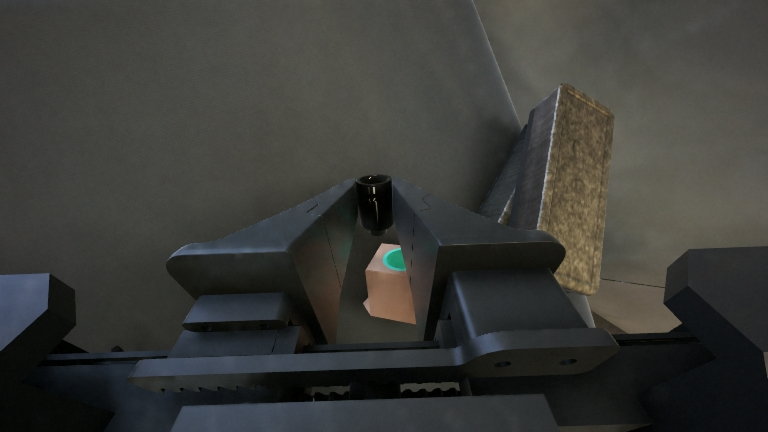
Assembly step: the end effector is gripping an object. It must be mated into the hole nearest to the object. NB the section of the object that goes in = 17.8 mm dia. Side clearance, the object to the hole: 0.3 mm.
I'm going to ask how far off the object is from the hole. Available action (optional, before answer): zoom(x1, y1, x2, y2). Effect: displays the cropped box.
zoom(310, 160, 440, 290)
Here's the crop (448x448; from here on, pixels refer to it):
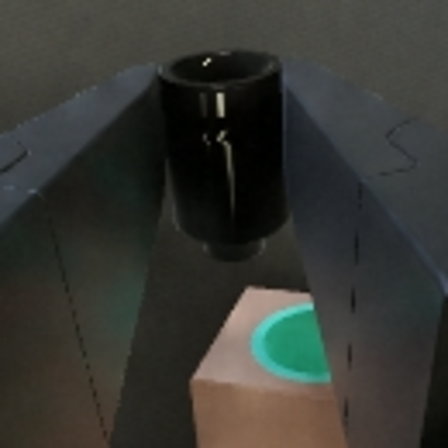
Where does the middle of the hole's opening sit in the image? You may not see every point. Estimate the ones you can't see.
(319, 339)
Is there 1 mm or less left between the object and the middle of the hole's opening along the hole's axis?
No
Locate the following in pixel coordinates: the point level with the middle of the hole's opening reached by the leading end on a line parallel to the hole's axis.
(243, 339)
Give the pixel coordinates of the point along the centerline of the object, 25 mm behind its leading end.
(223, 96)
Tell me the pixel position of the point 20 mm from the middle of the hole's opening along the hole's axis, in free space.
(314, 229)
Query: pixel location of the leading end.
(235, 249)
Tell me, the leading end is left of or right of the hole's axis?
Left
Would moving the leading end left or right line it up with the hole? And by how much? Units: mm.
Right, 12.4 mm
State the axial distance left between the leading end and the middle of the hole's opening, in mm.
16.8 mm
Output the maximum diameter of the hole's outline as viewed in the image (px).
114 px
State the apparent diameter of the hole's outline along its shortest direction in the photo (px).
65 px
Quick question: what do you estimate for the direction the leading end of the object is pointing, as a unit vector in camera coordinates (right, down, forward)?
[0.06, 0.90, 0.42]
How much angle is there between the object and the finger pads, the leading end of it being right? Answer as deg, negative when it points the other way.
1
